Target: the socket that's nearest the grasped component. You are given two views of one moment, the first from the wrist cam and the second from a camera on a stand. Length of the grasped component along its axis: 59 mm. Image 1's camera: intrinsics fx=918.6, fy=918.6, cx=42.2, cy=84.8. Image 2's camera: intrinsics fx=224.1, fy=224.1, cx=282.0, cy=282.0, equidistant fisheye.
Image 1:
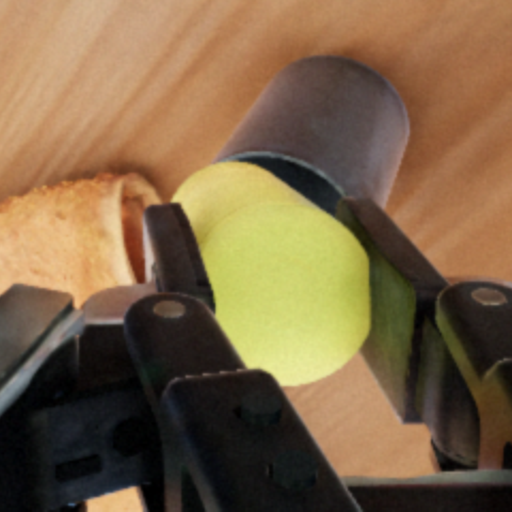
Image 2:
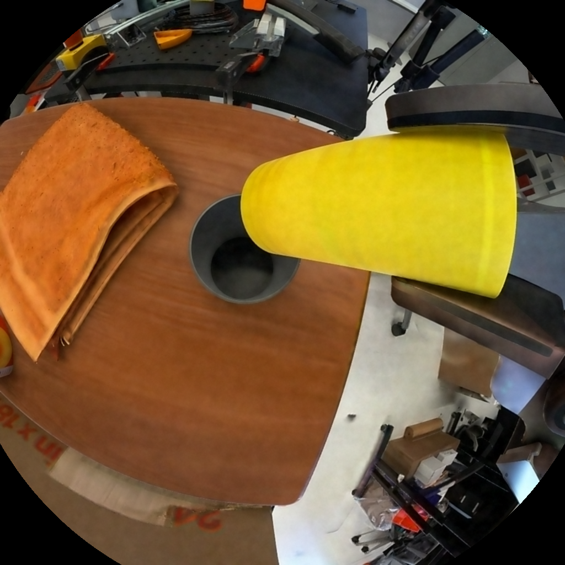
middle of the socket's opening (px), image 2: [245, 245]
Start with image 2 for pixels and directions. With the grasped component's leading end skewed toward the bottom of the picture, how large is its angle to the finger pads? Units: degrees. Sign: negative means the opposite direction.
2
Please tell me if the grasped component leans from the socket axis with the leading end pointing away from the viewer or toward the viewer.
away
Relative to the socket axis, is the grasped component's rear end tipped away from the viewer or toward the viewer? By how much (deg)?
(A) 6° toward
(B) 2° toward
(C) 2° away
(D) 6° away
A
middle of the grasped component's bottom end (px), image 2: [281, 207]
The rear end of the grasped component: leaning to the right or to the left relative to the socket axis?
right
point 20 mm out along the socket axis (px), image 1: [249, 278]
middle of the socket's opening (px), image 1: [274, 231]
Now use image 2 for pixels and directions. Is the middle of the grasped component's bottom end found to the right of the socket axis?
yes
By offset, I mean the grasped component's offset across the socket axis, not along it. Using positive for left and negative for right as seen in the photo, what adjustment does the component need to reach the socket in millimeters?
+6.9 mm
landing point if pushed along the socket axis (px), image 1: [256, 186]
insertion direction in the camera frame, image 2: [-0.20, 0.07, 0.98]
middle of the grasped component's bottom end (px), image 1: [232, 226]
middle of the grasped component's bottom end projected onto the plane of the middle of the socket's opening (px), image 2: [271, 225]
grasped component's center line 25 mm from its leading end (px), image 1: [250, 250]
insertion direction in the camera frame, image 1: [0.48, -0.41, 0.78]
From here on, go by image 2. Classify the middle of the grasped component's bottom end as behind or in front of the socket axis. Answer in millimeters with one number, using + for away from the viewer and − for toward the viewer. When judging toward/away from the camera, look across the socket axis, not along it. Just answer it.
10.7
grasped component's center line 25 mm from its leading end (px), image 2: [350, 204]
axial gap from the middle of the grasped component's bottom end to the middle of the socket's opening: 18.5 mm
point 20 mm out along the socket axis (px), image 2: [248, 228]
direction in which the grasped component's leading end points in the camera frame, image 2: [-0.66, -0.20, 0.72]
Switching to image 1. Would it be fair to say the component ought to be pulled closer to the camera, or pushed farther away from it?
pushed
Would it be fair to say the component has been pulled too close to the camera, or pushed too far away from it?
pulled
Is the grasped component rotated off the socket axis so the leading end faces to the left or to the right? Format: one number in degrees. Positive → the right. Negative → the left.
-13
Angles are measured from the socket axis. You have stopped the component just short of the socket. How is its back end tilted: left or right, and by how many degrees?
Right, 13°
